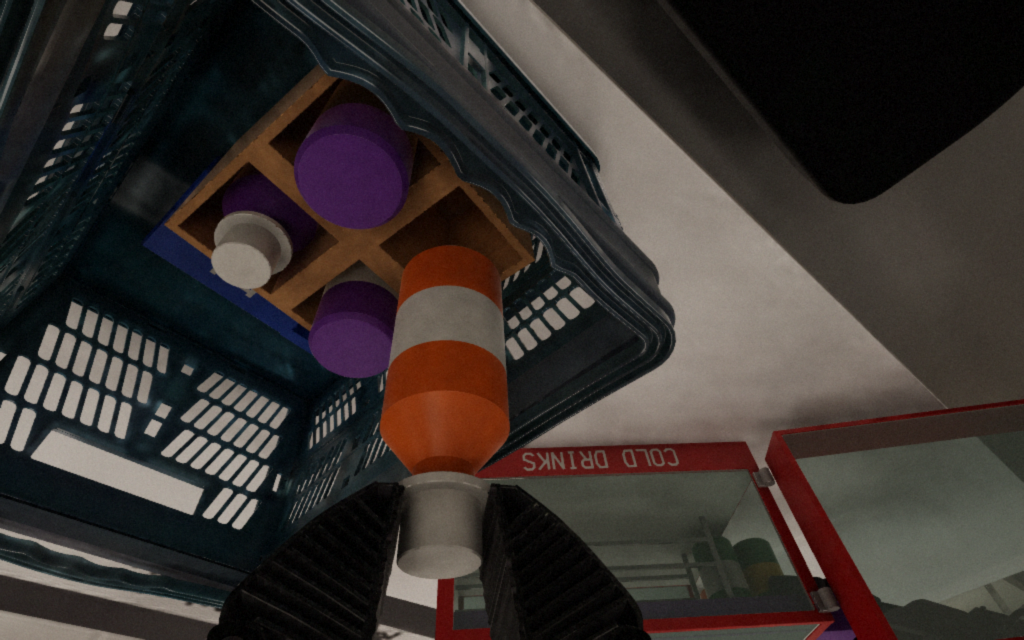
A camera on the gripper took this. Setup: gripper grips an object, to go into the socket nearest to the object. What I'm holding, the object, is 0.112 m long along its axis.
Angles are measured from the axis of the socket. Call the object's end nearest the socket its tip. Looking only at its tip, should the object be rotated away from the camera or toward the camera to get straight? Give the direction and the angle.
Away from the camera, 5°

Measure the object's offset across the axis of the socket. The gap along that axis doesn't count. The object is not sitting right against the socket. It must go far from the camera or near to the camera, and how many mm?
Far from the camera, by 3 mm.

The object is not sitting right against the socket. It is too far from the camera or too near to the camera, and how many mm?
Too near to the camera, by 3 mm.

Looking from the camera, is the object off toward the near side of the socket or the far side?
Near side
